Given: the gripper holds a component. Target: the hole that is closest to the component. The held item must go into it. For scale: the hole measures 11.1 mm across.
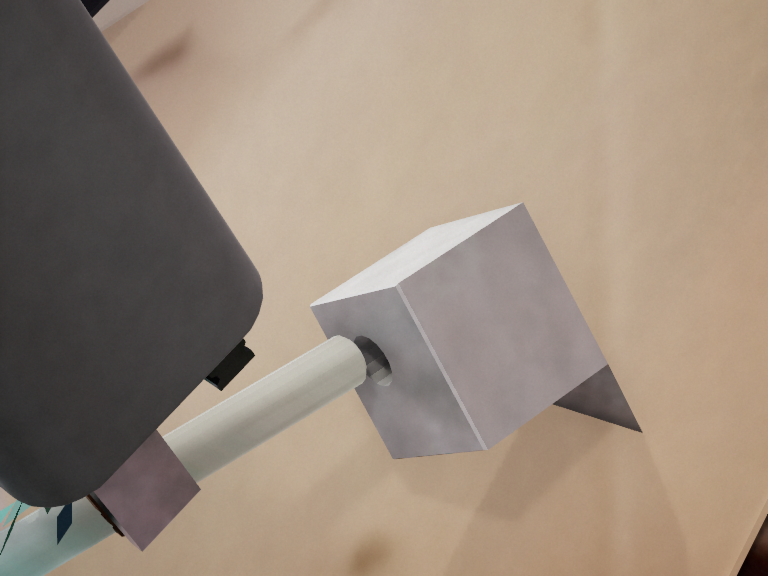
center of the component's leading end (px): [351, 357]
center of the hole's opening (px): [372, 361]
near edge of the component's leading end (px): [363, 350]
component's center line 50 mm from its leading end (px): [145, 480]
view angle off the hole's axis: 63°
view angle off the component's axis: 61°
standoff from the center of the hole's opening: 2.2 mm
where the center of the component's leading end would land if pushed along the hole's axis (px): [360, 351]
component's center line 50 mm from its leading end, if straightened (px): [148, 492]
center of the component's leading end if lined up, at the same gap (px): [364, 366]
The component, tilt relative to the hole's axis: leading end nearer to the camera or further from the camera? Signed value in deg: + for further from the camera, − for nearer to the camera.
2
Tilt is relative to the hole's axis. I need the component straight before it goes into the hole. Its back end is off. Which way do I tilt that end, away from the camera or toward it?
Away from the camera.
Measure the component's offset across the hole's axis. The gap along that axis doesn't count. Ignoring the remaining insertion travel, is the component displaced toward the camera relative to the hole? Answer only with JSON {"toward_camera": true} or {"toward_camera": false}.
{"toward_camera": false}
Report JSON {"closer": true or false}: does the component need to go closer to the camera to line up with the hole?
{"closer": true}
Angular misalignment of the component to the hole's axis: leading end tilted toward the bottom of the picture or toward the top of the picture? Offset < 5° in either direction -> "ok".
ok
